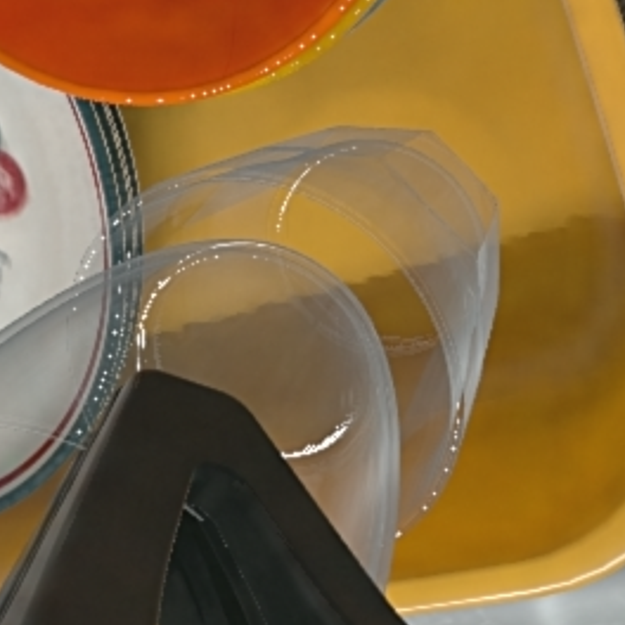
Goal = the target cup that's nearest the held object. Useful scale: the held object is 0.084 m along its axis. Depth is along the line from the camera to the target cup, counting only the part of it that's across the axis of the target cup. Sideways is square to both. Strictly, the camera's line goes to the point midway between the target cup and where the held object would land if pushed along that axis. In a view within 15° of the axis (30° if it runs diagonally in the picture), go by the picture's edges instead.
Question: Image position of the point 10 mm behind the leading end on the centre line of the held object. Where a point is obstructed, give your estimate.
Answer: (240, 384)

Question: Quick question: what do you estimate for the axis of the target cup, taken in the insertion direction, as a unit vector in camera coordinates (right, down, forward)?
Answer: [0.39, -0.26, 0.89]

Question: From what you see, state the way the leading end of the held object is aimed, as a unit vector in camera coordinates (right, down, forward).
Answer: [0.31, -0.34, 0.89]

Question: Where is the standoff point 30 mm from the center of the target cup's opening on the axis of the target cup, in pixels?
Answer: (181, 449)

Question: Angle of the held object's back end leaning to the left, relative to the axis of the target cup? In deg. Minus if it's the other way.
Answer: -6

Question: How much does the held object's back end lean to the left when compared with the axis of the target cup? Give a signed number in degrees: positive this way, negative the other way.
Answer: -6

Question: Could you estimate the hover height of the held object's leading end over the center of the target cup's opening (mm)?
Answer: 10.9 mm

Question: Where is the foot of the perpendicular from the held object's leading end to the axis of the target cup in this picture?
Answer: (227, 401)

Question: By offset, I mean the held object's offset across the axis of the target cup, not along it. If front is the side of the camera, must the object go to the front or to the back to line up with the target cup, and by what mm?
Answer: To the back, 11.8 mm.

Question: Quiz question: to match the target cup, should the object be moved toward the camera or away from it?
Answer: Away from it

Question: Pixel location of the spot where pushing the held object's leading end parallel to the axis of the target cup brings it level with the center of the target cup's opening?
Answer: (281, 334)

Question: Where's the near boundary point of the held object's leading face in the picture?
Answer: (339, 275)

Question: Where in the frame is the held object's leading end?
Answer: (258, 357)

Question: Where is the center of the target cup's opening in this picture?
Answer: (251, 377)

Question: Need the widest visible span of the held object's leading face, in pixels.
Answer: 261 px

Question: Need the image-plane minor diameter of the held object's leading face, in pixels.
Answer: 216 px
